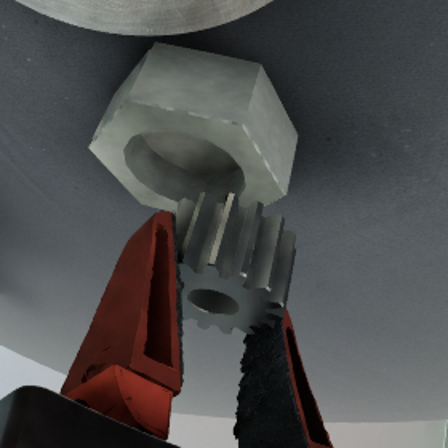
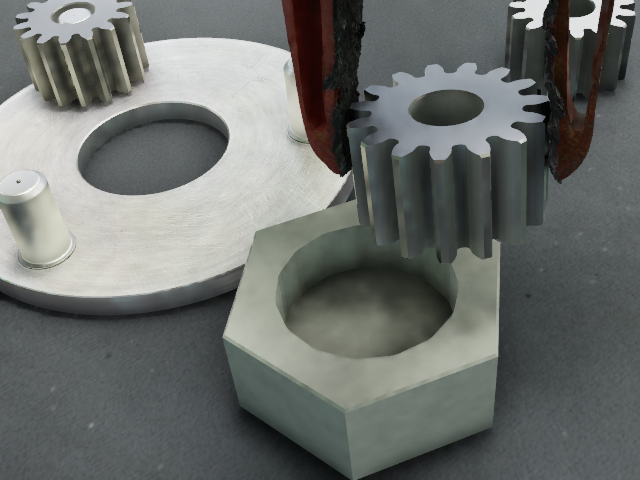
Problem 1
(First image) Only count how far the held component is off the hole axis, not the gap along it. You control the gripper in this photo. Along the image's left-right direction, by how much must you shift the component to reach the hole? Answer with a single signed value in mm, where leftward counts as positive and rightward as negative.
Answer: +21.5 mm
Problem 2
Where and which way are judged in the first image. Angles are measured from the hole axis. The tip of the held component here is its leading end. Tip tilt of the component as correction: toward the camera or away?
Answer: As correction, the tip should be tilted 7.2° toward the camera.
